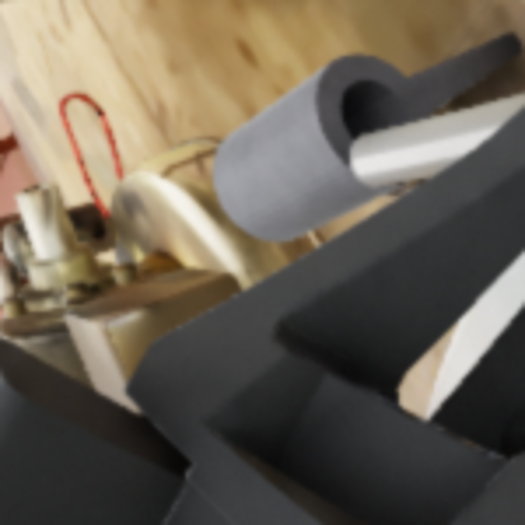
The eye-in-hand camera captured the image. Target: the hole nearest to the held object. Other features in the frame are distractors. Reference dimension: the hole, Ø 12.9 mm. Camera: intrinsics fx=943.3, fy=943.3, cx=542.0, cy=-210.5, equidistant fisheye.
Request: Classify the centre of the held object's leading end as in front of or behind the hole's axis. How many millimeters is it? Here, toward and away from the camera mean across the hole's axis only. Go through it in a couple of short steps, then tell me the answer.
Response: Leading end at (366, 161), hole at (376, 117)
Gap along the axis ≈ 1.3 mm
Pushed straight in, it lands at (361, 164)
Its miss has a component of 37.5 px toward the viewer
Scale that way ≈ 4.92 px/mm
Offset = 37.5 / 4.92 = 7.6 mm
=> 7.6 mm in front

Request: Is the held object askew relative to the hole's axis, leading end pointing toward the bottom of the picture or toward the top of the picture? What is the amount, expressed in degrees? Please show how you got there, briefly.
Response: Leading end at (366, 161)
20 mm back along its center line: (462, 140)
If it were straight, that would be at (449, 113)
The difference has a component of 29.6 px toward the bottom of the picture
At about 7.44 px/mm, that's 29.6 / 7.44 = 4.0 mm
Its rear end leans asin(4.0 / 20) = 12° that way, so its leading end points toward the top of the picture
=> 12 degrees up

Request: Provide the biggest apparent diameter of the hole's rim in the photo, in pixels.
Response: 84

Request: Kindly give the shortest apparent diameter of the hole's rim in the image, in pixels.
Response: 62

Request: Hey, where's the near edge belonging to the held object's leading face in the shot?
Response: (348, 172)

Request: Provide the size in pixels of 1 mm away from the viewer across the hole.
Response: 4.8

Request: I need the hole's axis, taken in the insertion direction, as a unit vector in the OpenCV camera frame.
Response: [-0.67, 0.57, 0.47]
